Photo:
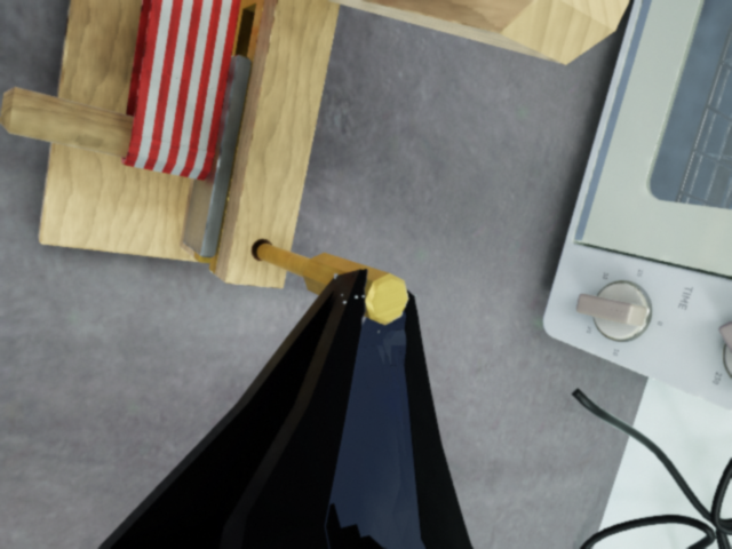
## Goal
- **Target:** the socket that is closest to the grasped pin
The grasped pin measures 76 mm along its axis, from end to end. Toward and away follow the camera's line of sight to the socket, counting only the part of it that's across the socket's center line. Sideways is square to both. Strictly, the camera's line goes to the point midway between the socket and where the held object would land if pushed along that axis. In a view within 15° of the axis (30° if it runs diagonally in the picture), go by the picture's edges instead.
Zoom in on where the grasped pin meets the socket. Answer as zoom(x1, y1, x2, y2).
zoom(200, 180, 320, 300)
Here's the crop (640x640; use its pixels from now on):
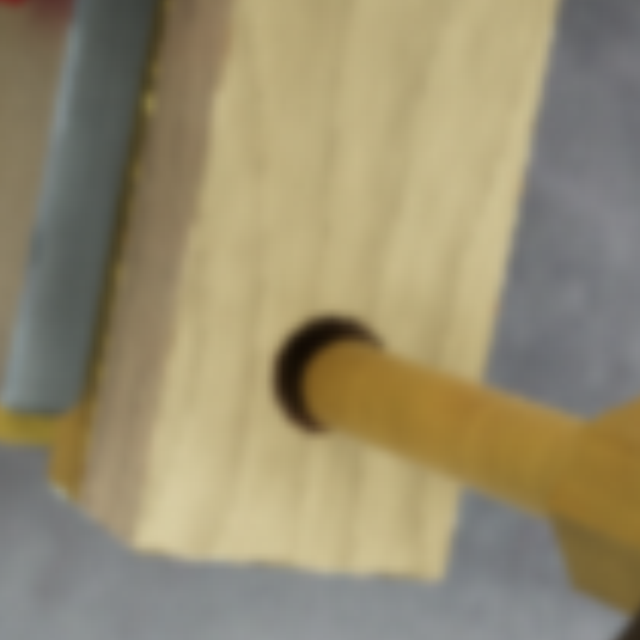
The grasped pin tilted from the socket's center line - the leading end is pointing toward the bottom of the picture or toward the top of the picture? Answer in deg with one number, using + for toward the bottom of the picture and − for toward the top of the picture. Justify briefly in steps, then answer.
Leading end at (338, 382)
30 mm back along its center line: (544, 462)
If it were straight, that would be at (534, 490)
The difference has a component of 29.1 px toward the top of the picture
At about 17.77 px/mm, that's 29.1 / 17.77 = 1.6 mm
Its back end leans asin(1.6 / 30) = 3° that way, so its leading end points toward the bottom of the picture
Answer: +3
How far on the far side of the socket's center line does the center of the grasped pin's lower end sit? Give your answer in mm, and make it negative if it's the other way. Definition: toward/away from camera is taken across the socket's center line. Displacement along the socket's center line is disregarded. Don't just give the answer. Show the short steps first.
Leading end at (338, 382), socket at (330, 375)
Gap along the axis ≈ 1.2 mm
Pushed straight in, it lands at (332, 379)
Its miss has a component of 3.1 px to the far side
Scale that way ≈ 14.27 px/mm
Offset = 3.1 / 14.27 = 0.2 mm
Answer: +0.2
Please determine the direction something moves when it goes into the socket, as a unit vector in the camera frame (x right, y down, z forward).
[-0.52, -0.24, 0.82]
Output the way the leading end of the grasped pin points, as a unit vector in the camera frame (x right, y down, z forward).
[-0.54, -0.18, 0.82]
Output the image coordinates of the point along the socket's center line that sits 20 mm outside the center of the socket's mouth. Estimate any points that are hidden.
(453, 443)
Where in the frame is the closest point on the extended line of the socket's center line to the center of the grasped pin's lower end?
(337, 379)
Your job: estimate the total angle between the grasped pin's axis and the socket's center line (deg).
3°
